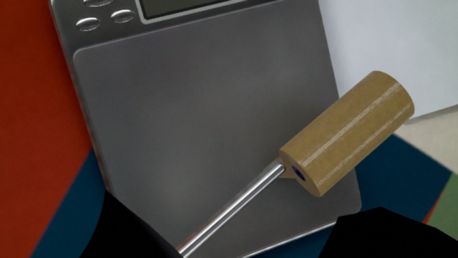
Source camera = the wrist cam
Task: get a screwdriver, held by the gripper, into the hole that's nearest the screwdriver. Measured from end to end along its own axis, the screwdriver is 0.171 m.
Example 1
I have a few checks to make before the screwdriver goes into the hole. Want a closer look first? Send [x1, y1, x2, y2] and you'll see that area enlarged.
[210, 120, 340, 250]
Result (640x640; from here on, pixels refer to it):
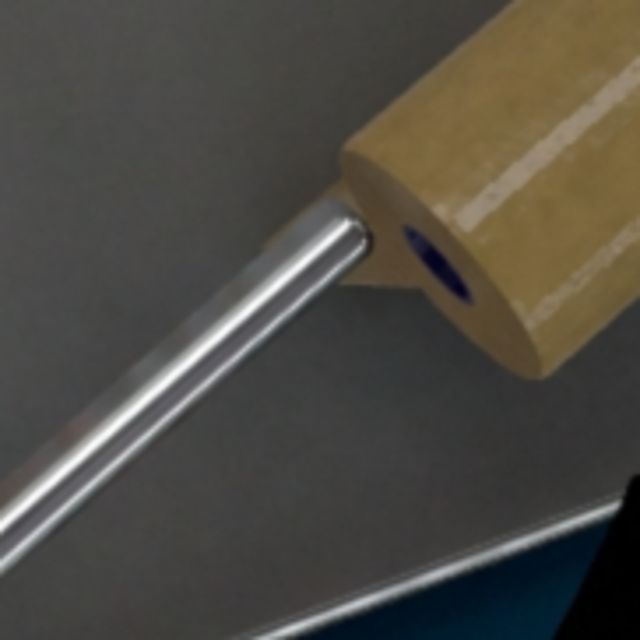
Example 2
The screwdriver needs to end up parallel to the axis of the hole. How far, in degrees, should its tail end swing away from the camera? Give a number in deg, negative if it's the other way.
0
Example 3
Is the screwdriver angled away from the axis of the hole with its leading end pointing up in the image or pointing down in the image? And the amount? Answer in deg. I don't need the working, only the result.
up, 1°
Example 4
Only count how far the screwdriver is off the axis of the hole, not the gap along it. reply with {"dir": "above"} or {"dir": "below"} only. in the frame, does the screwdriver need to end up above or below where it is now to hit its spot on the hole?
{"dir": "below"}
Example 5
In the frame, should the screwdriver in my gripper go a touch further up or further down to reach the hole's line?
down
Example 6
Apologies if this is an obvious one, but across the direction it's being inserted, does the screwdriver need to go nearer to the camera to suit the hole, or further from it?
nearer
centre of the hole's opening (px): (437, 264)
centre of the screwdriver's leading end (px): (357, 217)
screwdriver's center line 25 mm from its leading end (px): (47, 491)
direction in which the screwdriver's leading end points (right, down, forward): [0.75, -0.64, 0.16]
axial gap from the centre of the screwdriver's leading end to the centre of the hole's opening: 1.5 mm
